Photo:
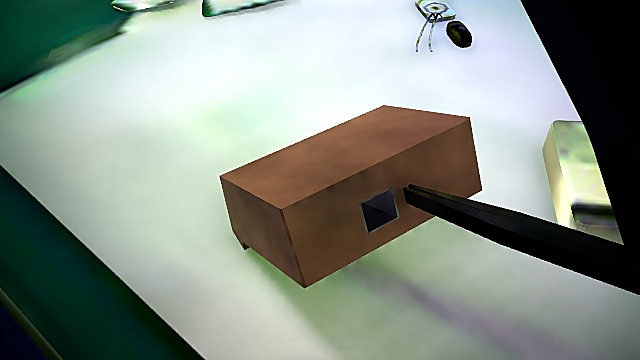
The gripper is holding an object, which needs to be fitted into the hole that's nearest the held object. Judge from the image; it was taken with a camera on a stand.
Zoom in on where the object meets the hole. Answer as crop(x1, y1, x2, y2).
crop(330, 90, 500, 260)
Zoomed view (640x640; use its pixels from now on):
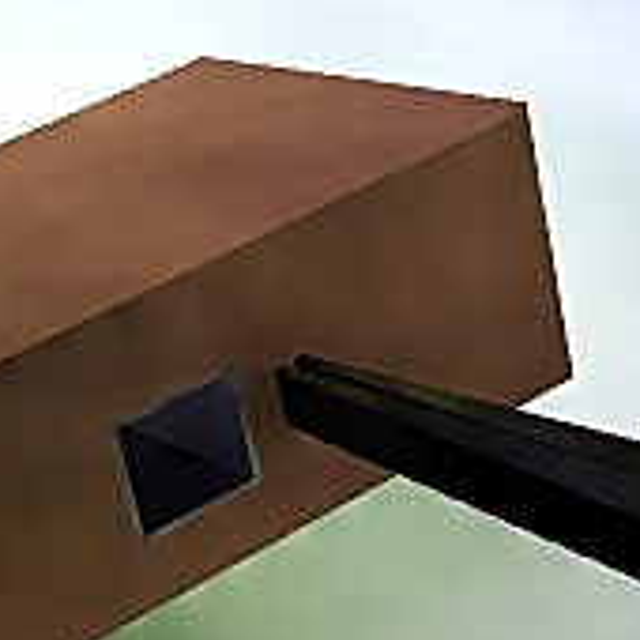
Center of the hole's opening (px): [187, 454]
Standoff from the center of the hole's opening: 1.6 mm
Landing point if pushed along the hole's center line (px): [280, 385]
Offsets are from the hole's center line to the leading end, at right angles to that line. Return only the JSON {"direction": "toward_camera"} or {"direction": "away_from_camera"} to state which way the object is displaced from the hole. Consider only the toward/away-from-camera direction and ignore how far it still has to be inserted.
{"direction": "away_from_camera"}
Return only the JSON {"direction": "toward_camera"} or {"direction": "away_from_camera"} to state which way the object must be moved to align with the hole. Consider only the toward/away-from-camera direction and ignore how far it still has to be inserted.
{"direction": "toward_camera"}
